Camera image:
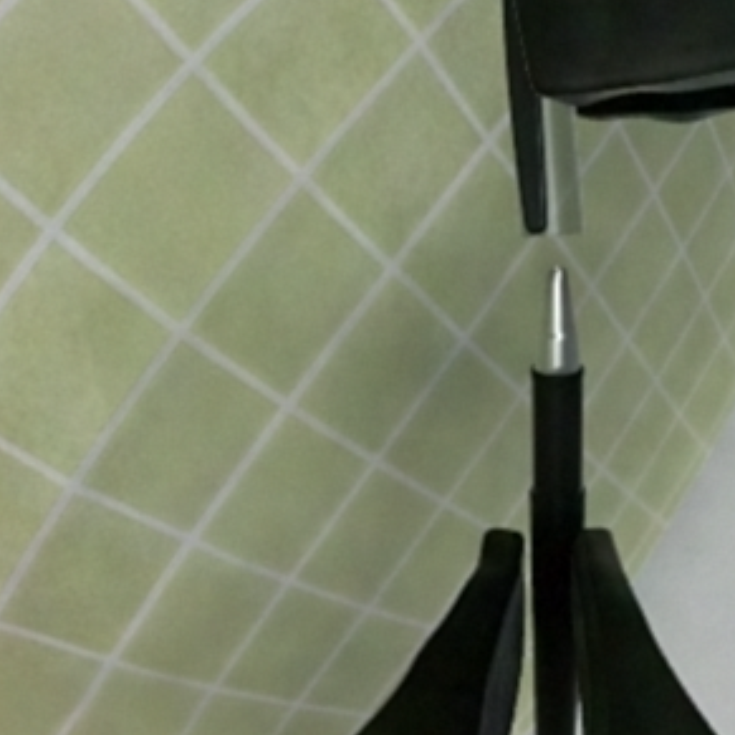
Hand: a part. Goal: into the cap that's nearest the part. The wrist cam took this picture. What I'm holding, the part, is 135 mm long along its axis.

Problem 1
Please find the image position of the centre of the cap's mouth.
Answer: (552, 235)

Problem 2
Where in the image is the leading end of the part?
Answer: (556, 268)

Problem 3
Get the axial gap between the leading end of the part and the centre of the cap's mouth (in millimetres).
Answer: 5

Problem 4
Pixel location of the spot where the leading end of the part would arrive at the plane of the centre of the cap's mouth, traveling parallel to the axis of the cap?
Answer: (553, 235)

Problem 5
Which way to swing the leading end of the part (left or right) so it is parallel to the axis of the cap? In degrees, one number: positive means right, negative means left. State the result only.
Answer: -3.8

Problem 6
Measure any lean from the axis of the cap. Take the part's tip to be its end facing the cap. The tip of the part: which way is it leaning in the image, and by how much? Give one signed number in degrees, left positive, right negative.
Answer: -3.8°

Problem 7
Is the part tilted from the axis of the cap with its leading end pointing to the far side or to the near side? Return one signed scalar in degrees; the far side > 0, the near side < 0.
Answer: -8.6

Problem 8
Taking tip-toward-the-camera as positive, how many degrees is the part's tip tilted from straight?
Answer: 8.6 degrees
